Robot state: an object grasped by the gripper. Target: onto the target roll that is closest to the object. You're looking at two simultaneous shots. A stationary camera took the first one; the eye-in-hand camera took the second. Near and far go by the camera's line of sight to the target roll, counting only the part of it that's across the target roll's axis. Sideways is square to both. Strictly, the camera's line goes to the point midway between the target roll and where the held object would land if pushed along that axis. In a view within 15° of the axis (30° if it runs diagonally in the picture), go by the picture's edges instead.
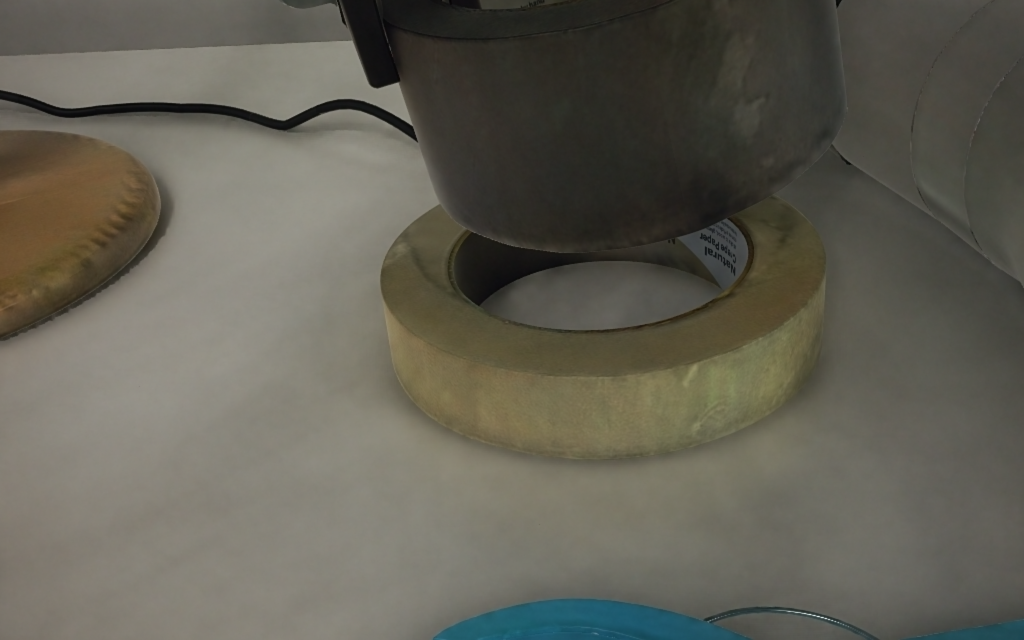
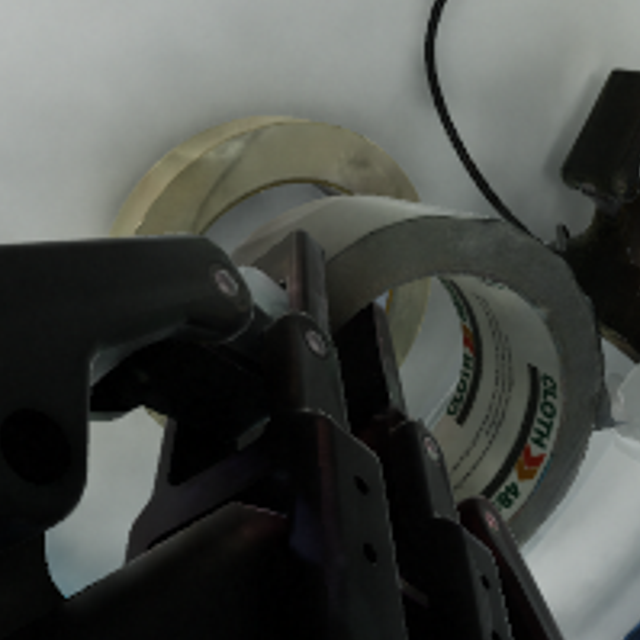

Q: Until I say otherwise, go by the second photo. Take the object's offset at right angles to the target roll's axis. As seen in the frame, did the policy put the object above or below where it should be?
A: Below
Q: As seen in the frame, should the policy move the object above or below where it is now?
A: Above
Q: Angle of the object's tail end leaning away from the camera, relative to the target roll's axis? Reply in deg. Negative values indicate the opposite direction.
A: -11
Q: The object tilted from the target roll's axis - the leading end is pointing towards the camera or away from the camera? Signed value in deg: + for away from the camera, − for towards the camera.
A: +11
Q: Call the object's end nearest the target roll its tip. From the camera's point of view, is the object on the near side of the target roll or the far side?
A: The far side.
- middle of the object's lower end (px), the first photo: [634, 136]
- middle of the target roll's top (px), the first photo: [598, 251]
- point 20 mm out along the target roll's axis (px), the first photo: [594, 182]
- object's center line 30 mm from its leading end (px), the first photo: [609, 22]
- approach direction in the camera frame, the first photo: [0.08, 0.86, 0.51]
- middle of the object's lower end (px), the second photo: [349, 371]
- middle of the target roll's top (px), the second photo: [291, 301]
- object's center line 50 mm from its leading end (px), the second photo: [435, 438]
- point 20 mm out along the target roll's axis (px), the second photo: [321, 322]
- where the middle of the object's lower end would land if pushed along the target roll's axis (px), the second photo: [296, 331]
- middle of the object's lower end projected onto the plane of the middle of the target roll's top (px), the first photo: [638, 256]
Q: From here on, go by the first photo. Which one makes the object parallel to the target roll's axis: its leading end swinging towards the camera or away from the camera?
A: towards
